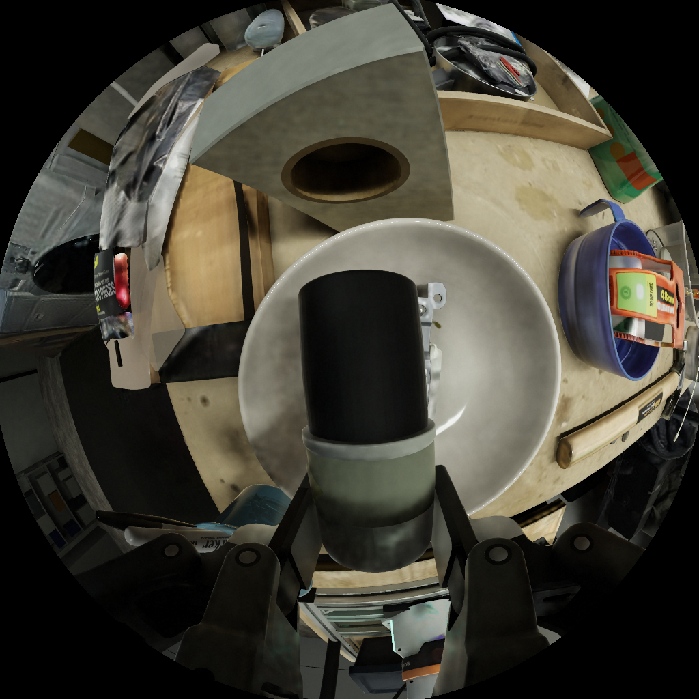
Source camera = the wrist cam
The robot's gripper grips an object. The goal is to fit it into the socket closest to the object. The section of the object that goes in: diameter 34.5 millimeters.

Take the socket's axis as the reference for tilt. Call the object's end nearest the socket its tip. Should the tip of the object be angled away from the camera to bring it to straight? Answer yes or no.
no

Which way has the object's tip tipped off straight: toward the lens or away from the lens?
Away from the lens, by 10.1°.
